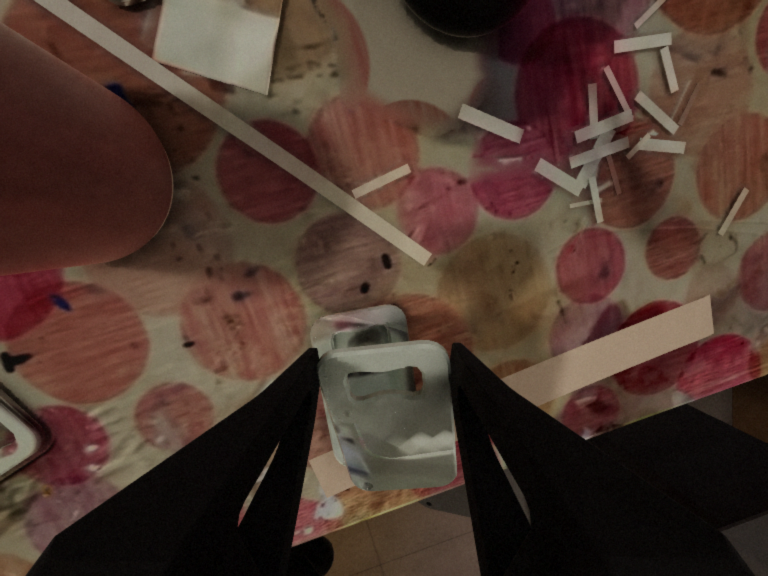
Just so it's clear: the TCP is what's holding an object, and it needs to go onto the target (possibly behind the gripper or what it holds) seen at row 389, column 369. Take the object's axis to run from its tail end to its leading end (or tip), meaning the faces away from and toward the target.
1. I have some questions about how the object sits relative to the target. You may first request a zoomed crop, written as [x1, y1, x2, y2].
[140, 120, 560, 540]
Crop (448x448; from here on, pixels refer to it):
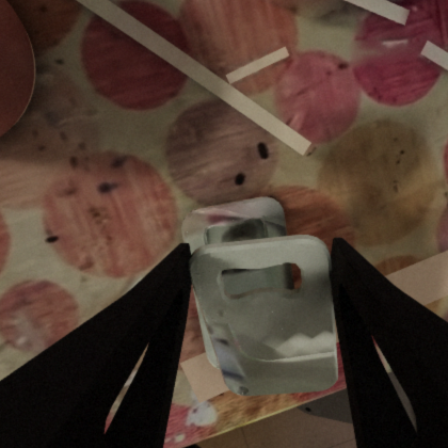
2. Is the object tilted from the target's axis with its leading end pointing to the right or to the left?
right
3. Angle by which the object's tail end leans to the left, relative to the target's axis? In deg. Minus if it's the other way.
13
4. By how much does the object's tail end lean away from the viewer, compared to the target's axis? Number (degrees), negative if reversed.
16
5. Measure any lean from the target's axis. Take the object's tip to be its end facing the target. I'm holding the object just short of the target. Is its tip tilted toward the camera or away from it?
Toward the camera.
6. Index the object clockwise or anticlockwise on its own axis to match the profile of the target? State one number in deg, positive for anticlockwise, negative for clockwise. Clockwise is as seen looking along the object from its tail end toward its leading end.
-1
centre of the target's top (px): (245, 287)
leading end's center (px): (270, 322)
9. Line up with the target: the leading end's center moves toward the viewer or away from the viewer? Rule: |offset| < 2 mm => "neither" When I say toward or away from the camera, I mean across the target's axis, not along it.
neither
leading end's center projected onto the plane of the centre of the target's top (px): (258, 282)
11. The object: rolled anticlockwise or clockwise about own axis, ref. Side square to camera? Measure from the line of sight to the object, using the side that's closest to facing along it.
anticlockwise
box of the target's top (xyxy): [183, 200, 301, 367]
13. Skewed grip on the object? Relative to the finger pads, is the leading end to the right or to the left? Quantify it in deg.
right, 1°
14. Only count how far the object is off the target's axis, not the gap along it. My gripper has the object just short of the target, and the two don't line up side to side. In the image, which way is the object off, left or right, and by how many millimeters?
Right, 7.1 mm
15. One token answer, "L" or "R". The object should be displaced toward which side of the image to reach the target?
L
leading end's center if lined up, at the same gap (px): (253, 328)
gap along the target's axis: 32.7 mm
